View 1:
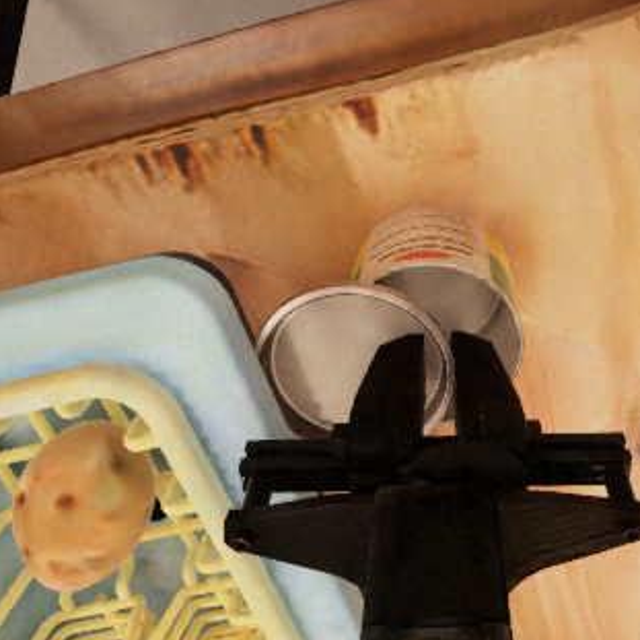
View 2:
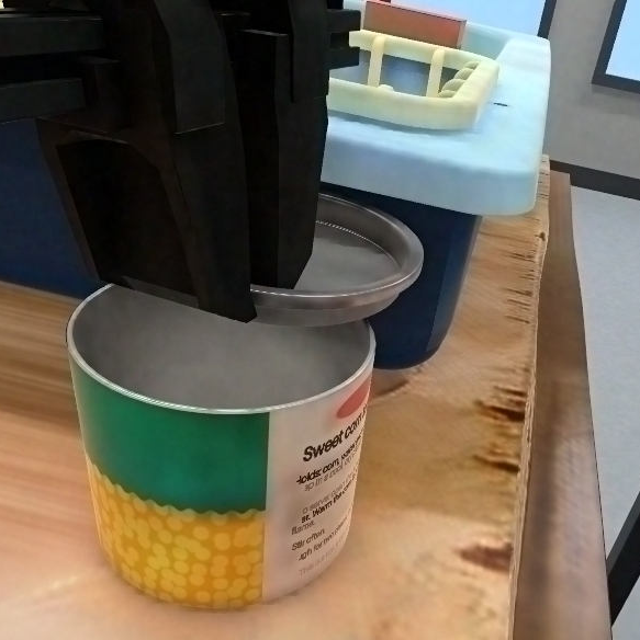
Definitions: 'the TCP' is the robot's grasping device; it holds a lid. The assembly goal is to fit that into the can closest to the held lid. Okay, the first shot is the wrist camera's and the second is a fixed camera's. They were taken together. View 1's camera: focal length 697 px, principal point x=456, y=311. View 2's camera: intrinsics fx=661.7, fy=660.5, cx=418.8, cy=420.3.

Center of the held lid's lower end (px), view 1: x=357, y=362
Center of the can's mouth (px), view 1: x=430, y=348
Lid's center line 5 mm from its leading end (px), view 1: x=355, y=370
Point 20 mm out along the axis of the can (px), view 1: x=429, y=382
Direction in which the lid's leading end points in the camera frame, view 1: [-0.02, -0.44, 0.90]
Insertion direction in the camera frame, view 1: [-0.02, -0.46, 0.89]
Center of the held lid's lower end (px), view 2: x=284, y=267
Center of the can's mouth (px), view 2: x=230, y=326
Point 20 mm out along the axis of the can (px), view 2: x=229, y=231
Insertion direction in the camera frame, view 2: [-0.16, 0.80, 0.58]
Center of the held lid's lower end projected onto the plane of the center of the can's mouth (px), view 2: x=283, y=285
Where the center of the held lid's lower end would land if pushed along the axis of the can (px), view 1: x=358, y=355
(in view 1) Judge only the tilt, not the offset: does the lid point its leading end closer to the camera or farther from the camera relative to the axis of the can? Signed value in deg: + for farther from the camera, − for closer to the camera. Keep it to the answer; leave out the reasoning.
1
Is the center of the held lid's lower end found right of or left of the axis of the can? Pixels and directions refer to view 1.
Left
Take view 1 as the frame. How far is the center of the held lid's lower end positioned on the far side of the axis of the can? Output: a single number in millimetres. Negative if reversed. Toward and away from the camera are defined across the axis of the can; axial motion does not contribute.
5.6
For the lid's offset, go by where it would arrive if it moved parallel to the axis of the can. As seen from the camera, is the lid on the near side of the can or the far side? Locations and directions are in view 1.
far
